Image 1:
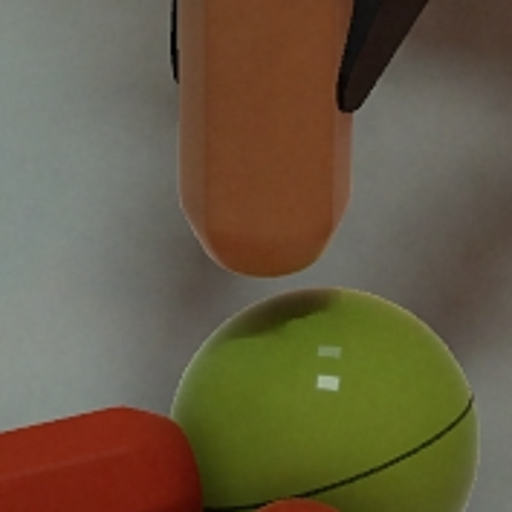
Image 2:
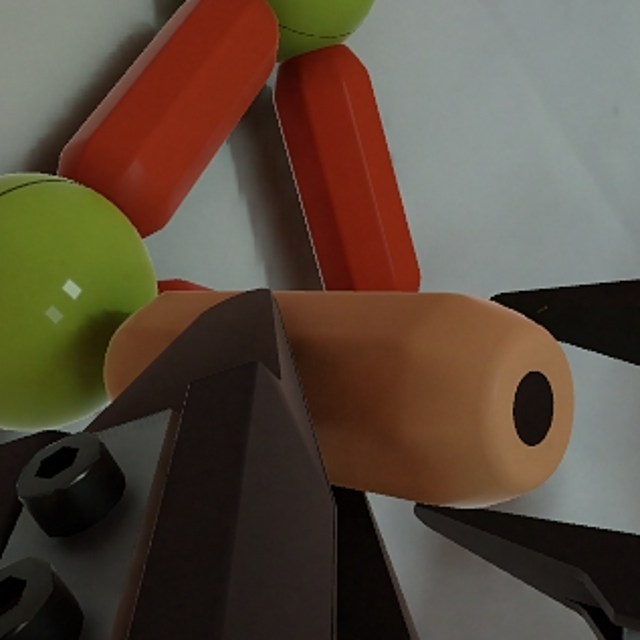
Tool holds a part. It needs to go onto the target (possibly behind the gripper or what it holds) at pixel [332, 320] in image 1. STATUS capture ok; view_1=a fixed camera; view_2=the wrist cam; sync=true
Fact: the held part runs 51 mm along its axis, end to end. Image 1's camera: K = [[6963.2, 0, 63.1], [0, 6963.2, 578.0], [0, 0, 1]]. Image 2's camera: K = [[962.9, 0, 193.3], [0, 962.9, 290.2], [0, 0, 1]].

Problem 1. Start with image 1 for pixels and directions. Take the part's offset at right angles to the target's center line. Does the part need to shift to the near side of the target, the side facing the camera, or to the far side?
near
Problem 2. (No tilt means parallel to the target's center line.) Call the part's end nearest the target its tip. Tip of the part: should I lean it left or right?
Left.
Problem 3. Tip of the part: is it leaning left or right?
Right.
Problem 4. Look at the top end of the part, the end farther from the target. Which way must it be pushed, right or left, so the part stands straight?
Right
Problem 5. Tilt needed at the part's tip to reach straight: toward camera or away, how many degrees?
Away, 6°
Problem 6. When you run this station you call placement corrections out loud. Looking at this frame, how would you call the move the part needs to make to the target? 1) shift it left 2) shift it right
2
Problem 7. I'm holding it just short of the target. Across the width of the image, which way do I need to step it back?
To the right.
